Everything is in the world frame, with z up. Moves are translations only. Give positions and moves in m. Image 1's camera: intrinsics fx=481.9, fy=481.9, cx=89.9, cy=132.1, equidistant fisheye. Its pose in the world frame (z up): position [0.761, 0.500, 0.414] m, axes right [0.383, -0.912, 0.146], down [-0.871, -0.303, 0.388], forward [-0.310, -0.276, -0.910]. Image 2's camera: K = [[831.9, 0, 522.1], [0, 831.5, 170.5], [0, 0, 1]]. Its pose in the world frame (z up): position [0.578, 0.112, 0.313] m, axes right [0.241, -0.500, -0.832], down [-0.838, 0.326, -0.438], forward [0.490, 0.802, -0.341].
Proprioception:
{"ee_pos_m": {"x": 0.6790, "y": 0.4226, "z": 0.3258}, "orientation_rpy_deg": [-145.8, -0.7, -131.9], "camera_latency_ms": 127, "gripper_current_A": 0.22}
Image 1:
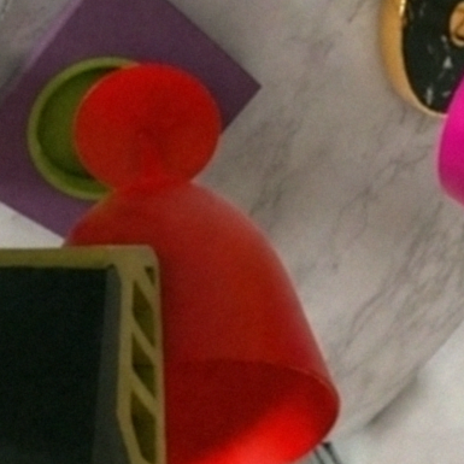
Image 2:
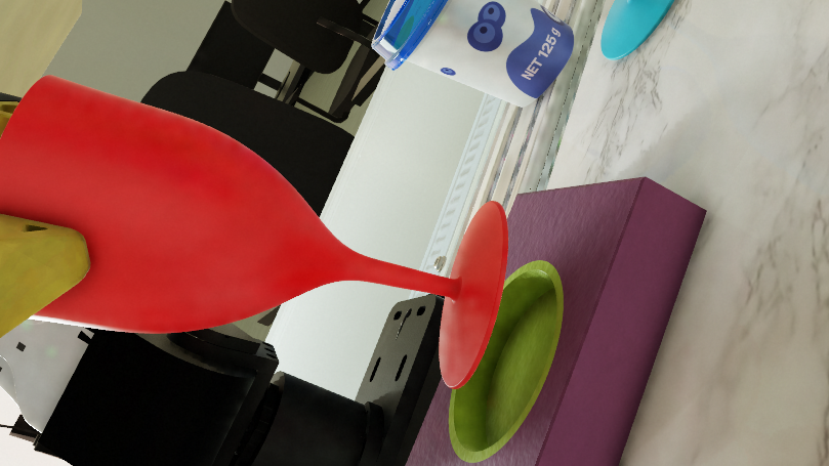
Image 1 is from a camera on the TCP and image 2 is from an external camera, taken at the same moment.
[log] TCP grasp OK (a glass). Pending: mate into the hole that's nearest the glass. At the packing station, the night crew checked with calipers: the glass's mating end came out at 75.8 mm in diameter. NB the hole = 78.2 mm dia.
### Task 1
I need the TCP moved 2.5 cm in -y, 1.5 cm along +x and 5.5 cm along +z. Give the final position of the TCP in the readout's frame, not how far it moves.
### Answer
{"x": 0.6940, "y": 0.3976, "z": 0.3808}

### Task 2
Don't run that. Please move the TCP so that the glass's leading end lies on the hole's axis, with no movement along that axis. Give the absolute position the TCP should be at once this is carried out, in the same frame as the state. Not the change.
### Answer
{"x": 0.6635, "y": 0.4349, "z": 0.3258}

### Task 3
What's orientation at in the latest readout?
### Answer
[-145.8, -0.7, -131.9]
